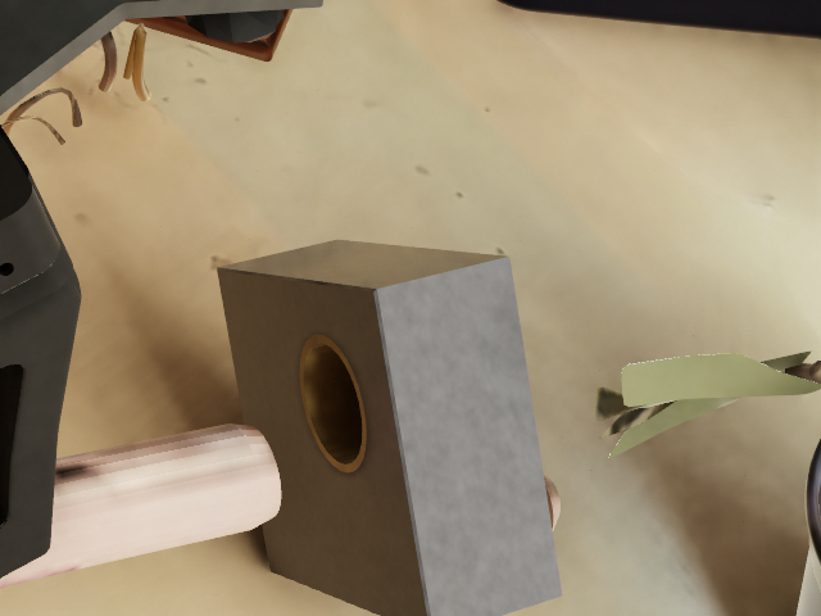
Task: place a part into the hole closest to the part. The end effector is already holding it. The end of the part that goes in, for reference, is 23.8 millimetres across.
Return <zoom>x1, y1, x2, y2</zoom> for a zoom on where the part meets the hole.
<zoom>0, 156, 460, 616</zoom>
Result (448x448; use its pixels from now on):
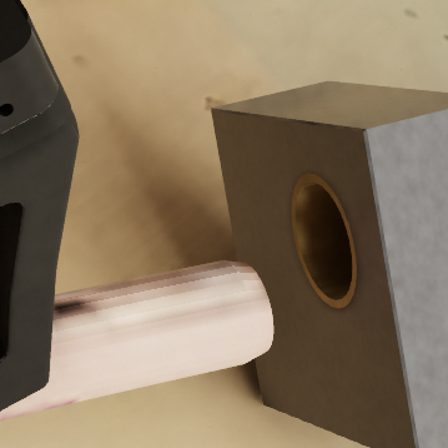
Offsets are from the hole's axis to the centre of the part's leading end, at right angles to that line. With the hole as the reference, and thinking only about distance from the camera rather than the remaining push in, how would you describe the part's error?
Further from the camera than the target
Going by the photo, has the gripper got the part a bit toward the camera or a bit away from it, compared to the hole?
A bit away from the camera, 8.7 mm.
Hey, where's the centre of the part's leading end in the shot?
(252, 307)
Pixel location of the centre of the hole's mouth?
(323, 241)
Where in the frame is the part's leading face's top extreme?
(240, 260)
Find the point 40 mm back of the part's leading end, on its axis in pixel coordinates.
(85, 351)
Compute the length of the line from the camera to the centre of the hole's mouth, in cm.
49.9 cm
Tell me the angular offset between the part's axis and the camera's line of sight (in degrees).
67 degrees
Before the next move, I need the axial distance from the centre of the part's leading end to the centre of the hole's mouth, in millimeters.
17.0 mm
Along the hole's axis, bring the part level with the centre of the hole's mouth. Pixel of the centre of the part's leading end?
(319, 288)
